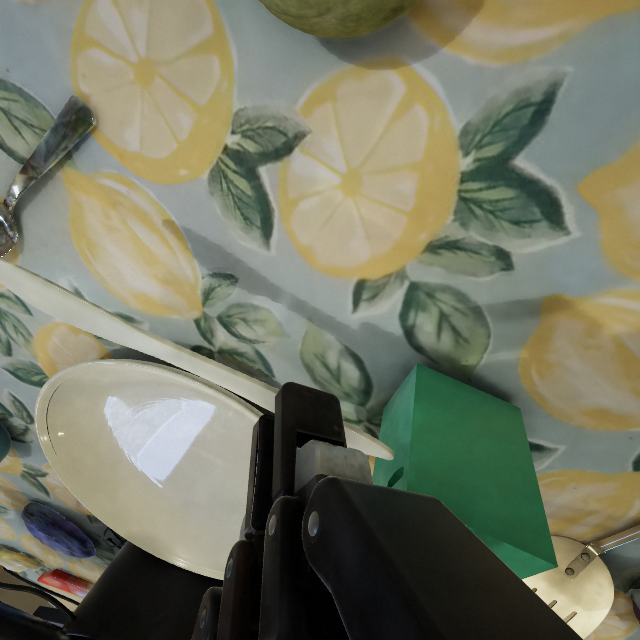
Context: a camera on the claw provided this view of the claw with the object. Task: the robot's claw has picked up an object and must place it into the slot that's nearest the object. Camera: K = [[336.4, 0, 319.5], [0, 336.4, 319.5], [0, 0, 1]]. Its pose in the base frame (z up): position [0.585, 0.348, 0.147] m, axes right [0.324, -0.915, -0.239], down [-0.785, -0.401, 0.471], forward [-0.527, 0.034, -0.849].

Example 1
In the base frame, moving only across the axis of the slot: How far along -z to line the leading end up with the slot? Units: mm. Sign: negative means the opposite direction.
-1

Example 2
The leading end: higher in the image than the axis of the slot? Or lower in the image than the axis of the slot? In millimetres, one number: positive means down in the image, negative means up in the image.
-7

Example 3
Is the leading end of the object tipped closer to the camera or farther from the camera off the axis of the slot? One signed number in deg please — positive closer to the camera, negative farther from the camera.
-11

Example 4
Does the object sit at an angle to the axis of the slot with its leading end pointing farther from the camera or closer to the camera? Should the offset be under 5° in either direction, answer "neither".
farther

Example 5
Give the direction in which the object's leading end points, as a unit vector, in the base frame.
[-0.16, -0.98, -0.12]

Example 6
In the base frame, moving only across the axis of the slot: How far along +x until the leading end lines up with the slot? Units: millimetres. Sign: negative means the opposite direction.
-9

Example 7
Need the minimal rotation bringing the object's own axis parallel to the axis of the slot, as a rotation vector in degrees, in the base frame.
[-7, 0, 9]

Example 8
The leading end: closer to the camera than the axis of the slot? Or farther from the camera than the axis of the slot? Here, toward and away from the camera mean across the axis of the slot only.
closer

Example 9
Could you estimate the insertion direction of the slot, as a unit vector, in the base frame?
[0.00, -1.00, 0.00]

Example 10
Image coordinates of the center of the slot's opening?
[395, 477]

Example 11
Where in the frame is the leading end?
[392, 456]

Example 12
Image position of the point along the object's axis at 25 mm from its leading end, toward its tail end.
[335, 428]

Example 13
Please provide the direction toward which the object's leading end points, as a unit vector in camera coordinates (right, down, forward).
[0.87, 0.46, 0.15]

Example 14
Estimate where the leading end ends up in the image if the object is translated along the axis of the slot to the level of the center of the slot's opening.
[405, 462]

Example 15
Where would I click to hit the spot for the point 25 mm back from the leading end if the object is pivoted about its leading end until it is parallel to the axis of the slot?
[331, 428]

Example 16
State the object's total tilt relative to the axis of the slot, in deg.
11
